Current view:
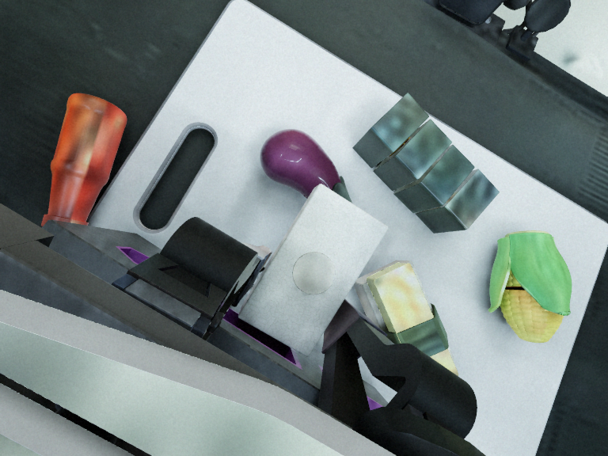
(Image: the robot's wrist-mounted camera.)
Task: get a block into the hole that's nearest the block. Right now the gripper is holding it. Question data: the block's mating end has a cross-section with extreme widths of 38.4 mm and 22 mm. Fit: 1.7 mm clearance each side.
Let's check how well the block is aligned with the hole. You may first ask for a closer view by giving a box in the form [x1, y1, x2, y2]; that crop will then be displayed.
[140, 180, 390, 430]
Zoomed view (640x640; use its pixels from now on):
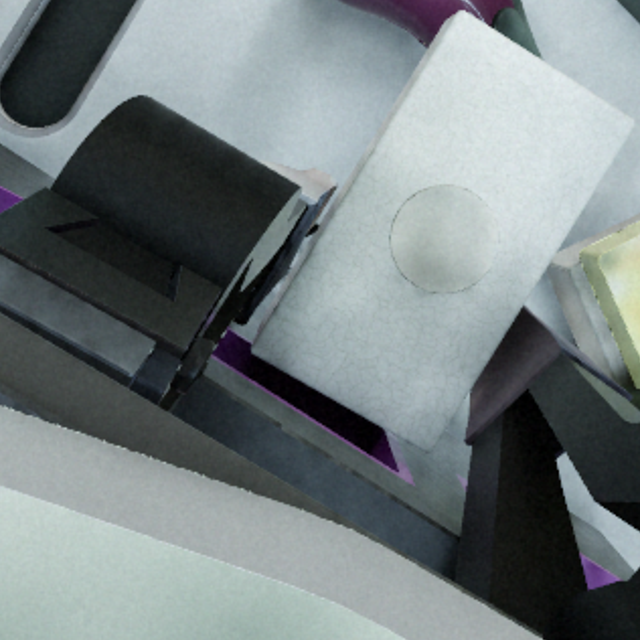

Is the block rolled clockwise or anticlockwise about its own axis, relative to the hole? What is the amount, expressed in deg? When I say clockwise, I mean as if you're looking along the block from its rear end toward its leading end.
0°

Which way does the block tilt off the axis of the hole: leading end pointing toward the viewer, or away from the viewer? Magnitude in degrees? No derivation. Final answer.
10° away

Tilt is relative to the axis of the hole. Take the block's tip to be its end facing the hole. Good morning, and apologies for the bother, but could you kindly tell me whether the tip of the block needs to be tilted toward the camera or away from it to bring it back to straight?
Toward

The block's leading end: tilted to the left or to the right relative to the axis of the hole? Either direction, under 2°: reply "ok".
ok

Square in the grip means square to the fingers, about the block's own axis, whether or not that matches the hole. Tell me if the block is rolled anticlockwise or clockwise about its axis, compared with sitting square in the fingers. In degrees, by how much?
0°

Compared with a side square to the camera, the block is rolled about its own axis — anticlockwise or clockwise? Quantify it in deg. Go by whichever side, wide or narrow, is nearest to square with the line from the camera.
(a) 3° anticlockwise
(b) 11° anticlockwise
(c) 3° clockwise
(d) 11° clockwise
b

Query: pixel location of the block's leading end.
[341, 381]

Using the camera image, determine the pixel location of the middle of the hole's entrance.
[301, 392]

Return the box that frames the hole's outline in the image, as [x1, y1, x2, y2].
[201, 322, 399, 474]

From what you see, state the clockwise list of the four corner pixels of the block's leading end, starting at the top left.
[263, 314], [421, 405], [430, 457], [246, 353]

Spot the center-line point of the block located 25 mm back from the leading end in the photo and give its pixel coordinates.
[409, 272]

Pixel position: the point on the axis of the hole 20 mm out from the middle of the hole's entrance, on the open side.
[360, 303]

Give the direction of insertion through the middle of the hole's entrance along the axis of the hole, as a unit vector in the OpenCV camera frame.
[-0.55, 0.82, -0.16]

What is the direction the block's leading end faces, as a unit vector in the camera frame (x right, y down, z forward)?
[-0.53, 0.85, 0.01]

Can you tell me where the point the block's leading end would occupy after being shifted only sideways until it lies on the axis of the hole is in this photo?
[318, 366]

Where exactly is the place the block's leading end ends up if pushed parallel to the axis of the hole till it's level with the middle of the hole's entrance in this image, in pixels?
[324, 407]
